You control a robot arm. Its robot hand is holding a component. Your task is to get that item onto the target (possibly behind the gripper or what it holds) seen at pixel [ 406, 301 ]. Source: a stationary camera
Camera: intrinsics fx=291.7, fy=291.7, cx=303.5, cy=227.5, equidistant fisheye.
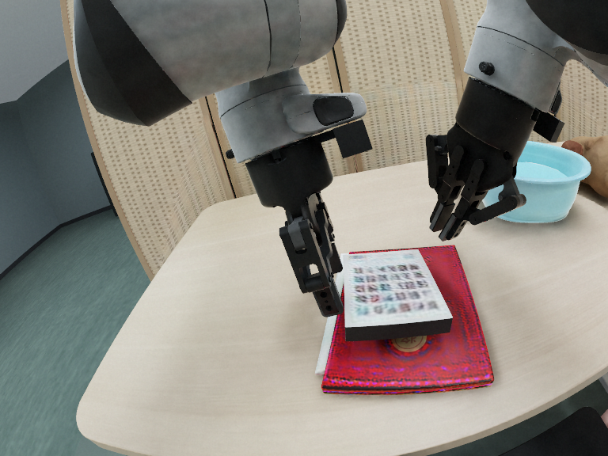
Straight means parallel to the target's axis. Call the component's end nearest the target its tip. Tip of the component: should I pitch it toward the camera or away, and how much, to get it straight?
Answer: Away, 9°
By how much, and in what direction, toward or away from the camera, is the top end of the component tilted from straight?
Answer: 9° away from the camera
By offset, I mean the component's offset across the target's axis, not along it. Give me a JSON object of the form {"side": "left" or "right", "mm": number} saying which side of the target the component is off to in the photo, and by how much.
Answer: {"side": "left", "mm": 18}
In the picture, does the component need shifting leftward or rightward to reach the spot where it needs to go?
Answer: It needs shifting rightward.
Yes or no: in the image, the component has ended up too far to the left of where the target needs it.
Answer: Yes
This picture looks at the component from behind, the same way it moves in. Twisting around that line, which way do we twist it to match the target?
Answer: Clockwise.
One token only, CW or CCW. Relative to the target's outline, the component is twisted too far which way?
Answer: CCW
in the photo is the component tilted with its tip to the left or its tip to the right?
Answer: left
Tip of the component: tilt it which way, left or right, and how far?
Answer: 4° to the right
